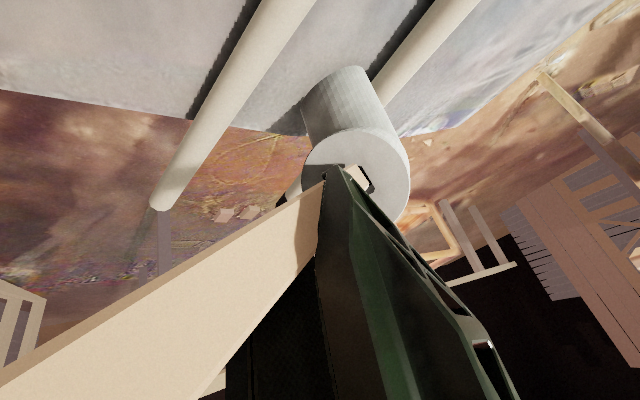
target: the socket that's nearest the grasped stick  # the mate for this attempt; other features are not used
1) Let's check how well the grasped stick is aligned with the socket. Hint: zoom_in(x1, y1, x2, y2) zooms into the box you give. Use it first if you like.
zoom_in(270, 110, 410, 250)
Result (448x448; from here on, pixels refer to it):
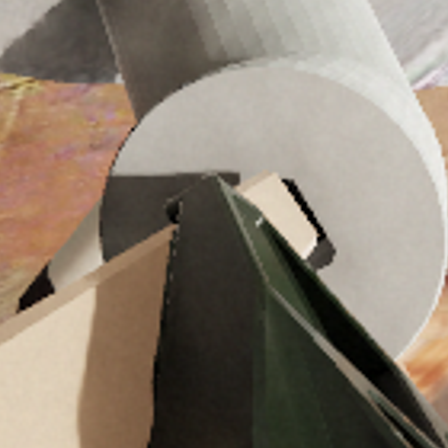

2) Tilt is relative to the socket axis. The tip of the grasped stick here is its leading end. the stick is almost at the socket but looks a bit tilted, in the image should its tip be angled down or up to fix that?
its tip should be angled up.

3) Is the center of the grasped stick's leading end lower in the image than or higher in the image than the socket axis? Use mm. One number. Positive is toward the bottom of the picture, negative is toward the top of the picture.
-2.0
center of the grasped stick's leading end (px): [250, 234]
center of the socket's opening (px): [262, 245]
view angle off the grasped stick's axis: 18°
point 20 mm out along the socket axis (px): [226, 294]
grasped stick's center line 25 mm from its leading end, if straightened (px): [197, 297]
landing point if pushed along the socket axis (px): [254, 229]
